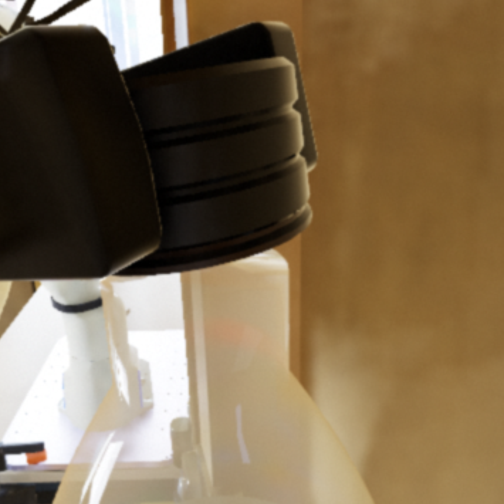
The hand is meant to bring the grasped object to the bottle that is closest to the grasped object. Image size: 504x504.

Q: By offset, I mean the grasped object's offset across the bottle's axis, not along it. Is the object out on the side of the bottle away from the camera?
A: No
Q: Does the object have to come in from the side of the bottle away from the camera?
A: No
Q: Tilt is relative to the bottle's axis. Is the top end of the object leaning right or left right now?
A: Left
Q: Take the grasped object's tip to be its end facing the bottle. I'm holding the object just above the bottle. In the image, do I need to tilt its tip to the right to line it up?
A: No
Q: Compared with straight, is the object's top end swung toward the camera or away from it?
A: The top end is swung away from the camera.
